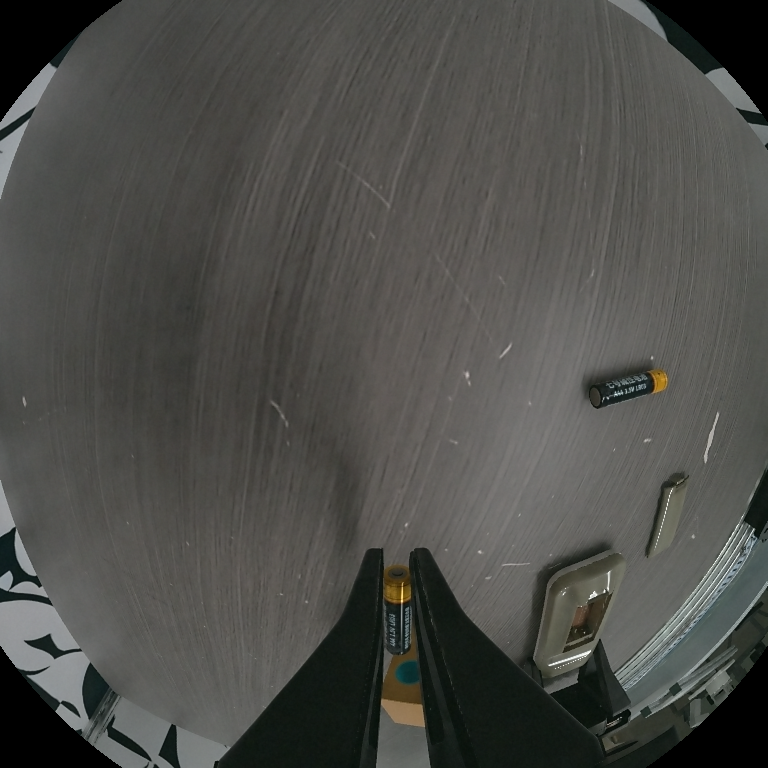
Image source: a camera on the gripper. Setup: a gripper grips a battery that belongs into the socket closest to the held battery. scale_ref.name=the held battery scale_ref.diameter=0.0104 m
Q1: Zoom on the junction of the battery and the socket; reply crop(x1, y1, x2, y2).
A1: crop(340, 580, 480, 720)
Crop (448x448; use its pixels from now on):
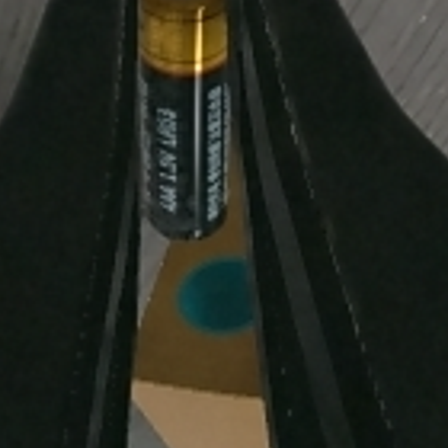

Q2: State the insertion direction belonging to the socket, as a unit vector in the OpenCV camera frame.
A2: [0.20, 0.96, 0.21]

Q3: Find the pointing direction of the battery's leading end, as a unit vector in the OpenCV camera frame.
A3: [0.03, 0.99, 0.10]

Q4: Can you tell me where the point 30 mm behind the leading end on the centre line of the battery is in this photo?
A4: (185, 64)

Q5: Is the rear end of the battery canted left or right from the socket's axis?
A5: Right

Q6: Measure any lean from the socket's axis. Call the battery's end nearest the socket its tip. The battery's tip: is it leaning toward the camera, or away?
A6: toward

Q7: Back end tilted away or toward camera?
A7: away

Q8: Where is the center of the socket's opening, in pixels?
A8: (225, 294)

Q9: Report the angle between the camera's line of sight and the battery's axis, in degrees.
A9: 37°

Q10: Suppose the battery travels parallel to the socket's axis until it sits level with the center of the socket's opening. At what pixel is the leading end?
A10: (219, 296)

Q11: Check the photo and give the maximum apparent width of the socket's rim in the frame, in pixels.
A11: 84 px

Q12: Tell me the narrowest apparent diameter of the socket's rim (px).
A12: 66 px

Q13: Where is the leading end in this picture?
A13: (186, 215)

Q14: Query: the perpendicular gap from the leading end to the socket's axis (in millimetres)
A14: 0.8 mm
